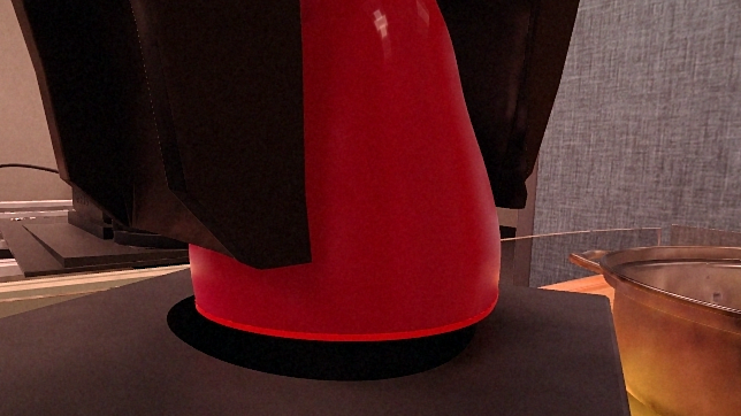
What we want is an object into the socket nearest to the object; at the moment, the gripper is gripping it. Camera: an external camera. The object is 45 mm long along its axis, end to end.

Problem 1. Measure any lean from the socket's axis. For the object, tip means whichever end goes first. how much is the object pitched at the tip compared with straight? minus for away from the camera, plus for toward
+3°
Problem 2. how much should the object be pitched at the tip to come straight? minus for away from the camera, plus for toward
-3°
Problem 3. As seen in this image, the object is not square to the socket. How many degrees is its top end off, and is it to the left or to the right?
3 degrees, to the left
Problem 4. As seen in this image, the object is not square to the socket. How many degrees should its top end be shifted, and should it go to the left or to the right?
3 degrees, to the right
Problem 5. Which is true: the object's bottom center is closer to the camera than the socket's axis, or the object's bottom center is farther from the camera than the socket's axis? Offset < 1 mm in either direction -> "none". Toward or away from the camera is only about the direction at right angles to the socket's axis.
none
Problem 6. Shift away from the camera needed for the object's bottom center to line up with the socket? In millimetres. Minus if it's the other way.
0.3
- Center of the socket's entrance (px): [326, 314]
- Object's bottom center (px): [349, 295]
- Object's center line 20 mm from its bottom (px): [344, 143]
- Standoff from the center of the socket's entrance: 2.7 mm
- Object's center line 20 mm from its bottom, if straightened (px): [353, 142]
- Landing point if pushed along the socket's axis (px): [349, 315]
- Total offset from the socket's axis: 3.1 mm
